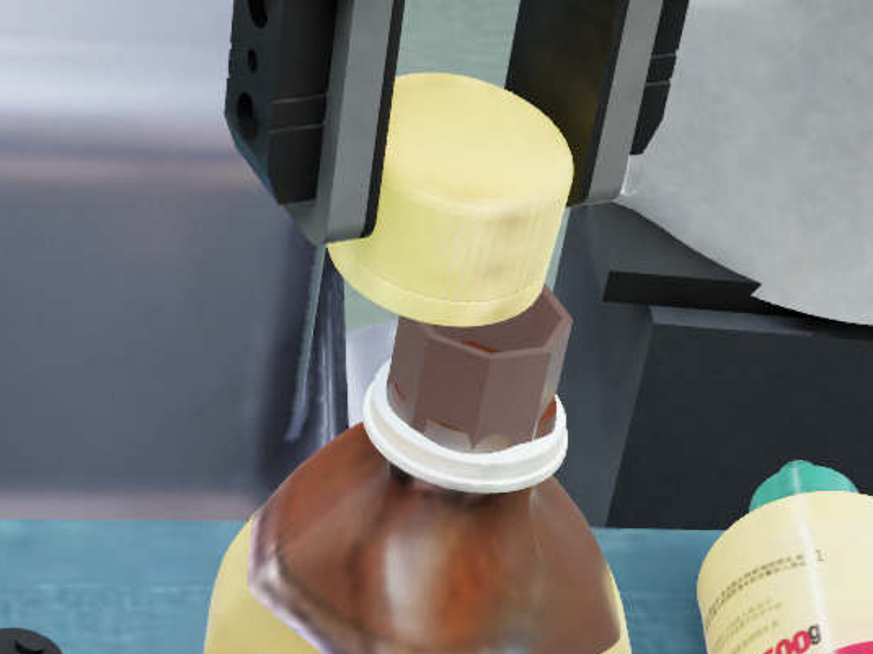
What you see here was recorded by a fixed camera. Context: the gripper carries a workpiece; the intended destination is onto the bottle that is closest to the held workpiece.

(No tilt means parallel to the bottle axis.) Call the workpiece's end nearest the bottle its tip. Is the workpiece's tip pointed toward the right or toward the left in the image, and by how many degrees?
Toward the left, 3°
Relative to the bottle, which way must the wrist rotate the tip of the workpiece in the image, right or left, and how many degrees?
Right, 3 degrees
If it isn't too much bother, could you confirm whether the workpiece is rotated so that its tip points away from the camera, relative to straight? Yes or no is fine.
Yes
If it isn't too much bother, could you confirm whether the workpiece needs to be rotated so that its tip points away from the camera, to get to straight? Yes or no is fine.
No
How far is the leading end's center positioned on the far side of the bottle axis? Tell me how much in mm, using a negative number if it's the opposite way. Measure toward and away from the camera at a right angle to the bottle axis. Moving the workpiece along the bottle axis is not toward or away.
-16.8
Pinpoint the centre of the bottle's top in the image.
[487, 309]
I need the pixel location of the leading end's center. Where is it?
[437, 252]
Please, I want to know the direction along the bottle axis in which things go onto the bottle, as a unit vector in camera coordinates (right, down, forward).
[-0.15, 0.85, 0.51]
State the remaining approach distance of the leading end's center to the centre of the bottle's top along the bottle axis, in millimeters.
18.5 mm
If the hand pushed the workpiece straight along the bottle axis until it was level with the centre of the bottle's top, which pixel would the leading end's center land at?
[417, 365]
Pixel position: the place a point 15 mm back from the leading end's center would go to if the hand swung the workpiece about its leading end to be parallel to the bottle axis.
[454, 154]
